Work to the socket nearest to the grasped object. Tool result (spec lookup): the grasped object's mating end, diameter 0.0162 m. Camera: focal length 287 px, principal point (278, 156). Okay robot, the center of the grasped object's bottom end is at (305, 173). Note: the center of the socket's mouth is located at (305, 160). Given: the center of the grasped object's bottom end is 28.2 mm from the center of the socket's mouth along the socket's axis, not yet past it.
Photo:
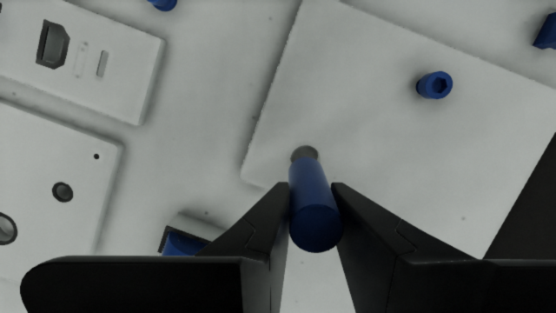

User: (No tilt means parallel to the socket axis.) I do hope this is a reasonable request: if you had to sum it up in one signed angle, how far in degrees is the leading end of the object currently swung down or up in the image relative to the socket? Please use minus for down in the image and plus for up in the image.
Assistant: +5°
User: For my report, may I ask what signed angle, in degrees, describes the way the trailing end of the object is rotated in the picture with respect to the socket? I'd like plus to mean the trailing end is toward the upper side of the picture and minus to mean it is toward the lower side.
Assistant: -5°
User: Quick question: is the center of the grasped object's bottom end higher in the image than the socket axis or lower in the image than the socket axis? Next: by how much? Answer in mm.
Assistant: 0.2 mm lower
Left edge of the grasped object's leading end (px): (288, 173)
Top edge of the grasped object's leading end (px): (306, 156)
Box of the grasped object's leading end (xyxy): [288, 156, 323, 189]
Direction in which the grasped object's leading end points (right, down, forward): [0.03, -0.27, 0.96]
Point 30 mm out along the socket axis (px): (309, 173)
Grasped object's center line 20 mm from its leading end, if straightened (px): (309, 185)
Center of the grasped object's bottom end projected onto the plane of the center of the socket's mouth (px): (302, 160)
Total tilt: 5°
